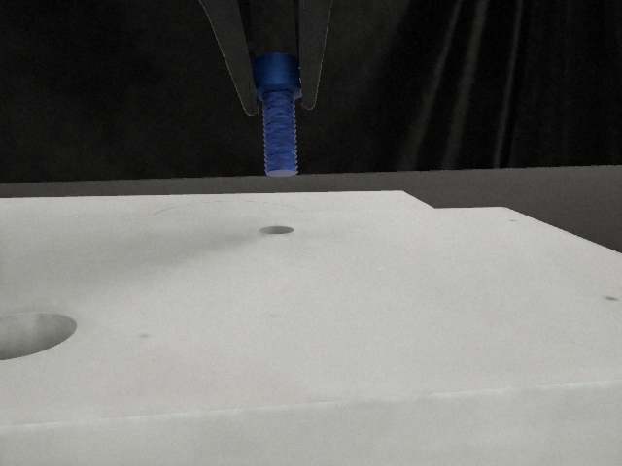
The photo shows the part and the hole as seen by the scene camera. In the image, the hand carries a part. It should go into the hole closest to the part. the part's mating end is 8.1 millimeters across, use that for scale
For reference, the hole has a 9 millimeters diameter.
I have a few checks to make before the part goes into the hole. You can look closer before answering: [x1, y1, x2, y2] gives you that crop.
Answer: [190, 10, 450, 270]
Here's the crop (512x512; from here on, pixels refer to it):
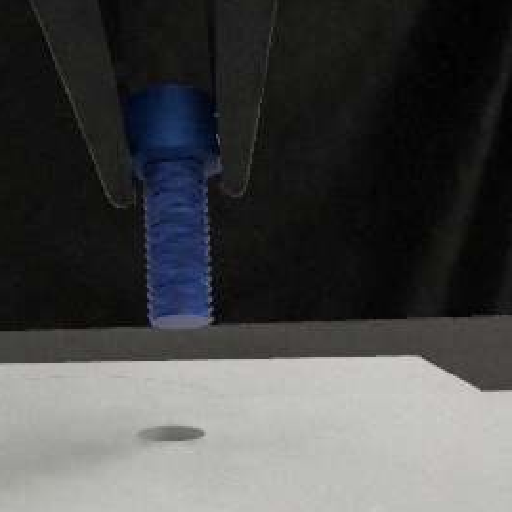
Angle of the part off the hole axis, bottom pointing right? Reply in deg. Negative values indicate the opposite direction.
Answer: +2
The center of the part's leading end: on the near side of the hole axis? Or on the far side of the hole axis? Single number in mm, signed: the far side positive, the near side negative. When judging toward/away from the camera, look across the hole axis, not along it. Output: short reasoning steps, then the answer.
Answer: Bottom at (180, 322), hole at (171, 432)
Gap along the axis ≈ 15.2 mm
Pushed straight in, it lands at (181, 441)
Its miss has a component of 8.5 px to the near side
Scale that way ≈ 1.84 px/mm
Offset = 8.5 / 1.84 = 4.6 mm
Final answer: -4.6
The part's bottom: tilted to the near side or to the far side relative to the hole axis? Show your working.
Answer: If it were straight, the part would be seen about 82° from end-on
It's seen about 103° from end-on
Its back end leans 103 - 82 = 21° to the far side, so its bottom points to the near side
Final answer: Near side
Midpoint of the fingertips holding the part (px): (172, 175)
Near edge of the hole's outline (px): (171, 441)
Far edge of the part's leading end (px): (181, 329)
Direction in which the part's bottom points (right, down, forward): [0.05, 0.99, -0.12]
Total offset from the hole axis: 4.8 mm
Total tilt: 21°
